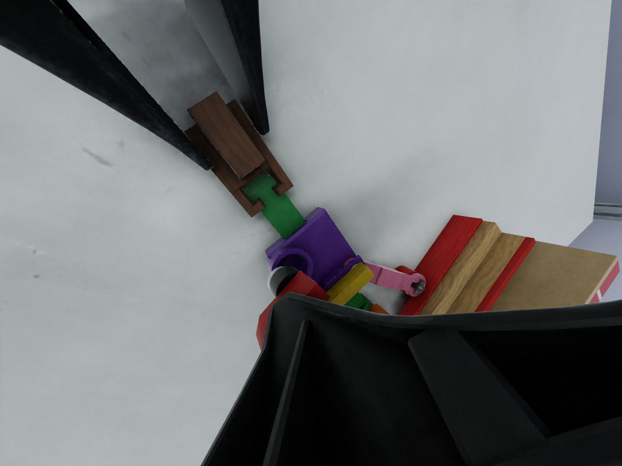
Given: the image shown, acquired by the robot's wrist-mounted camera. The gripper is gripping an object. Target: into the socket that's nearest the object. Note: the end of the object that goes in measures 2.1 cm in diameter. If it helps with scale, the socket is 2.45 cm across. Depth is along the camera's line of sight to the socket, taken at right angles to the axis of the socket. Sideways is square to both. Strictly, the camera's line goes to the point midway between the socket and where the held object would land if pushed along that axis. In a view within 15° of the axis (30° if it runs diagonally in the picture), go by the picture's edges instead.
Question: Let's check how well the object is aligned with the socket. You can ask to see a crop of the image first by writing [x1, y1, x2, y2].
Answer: [210, 210, 330, 330]
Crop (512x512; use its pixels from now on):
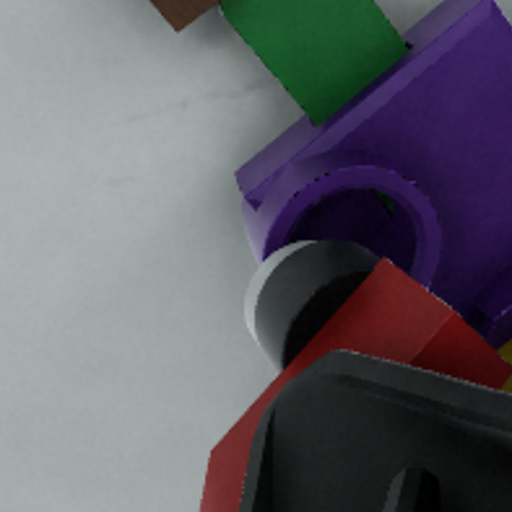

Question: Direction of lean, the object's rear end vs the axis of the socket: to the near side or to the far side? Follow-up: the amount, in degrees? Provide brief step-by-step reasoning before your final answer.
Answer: If it were straight, the object would be seen about 29° from end-on
It's seen about 27° from end-on
Its rear end leans 29 - 27 = 2° to the near side, so its leading end points to the far side
Answer: Near side, 2 deg

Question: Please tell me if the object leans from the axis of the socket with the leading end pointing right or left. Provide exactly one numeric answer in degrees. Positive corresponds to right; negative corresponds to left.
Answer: -8

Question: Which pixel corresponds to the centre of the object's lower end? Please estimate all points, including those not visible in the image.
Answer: (300, 294)

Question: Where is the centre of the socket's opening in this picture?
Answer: (355, 254)

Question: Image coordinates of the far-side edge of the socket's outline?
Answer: (385, 309)

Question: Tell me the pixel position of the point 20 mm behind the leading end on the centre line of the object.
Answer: (339, 338)

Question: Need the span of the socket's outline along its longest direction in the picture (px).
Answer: 146 px

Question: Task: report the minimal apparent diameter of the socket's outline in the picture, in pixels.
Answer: 127 px

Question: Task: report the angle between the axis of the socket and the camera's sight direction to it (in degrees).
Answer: 28 deg

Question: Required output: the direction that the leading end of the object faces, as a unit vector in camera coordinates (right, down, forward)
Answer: [-0.44, -0.13, 0.89]

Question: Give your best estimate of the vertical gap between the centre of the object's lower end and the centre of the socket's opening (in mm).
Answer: 3.6 mm

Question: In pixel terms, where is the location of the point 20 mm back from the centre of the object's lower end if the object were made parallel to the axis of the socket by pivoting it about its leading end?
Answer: (326, 351)

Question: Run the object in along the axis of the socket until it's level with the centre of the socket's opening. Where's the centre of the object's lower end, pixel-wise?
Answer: (296, 286)

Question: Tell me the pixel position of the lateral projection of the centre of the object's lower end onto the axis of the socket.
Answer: (361, 262)
